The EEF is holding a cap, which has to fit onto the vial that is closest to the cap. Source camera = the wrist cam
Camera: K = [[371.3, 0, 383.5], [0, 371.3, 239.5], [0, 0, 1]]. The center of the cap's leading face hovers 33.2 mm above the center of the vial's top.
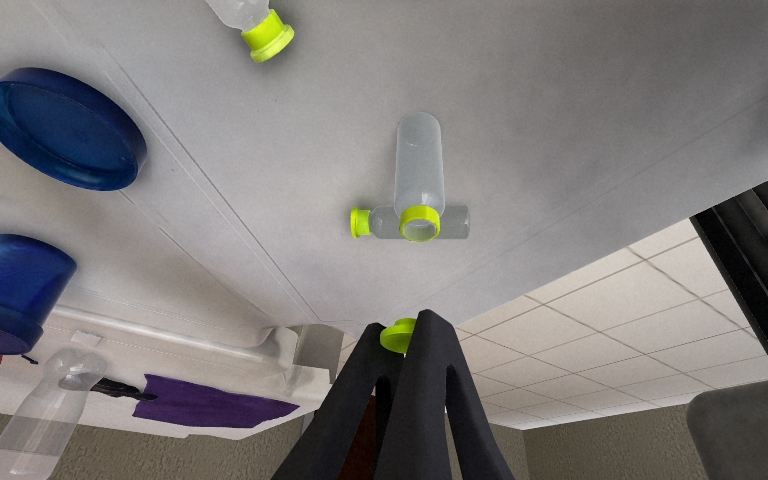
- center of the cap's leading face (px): (410, 324)
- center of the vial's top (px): (419, 230)
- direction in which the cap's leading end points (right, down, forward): [0.08, -0.81, 0.59]
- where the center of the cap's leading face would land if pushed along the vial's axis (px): (411, 239)
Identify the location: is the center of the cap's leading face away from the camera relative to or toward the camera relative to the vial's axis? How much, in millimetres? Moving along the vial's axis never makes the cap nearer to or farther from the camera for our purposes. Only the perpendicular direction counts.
4.8 mm away
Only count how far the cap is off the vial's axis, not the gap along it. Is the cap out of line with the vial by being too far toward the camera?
No
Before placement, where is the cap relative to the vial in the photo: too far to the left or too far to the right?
It's too far to the left.
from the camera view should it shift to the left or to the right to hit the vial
to the right
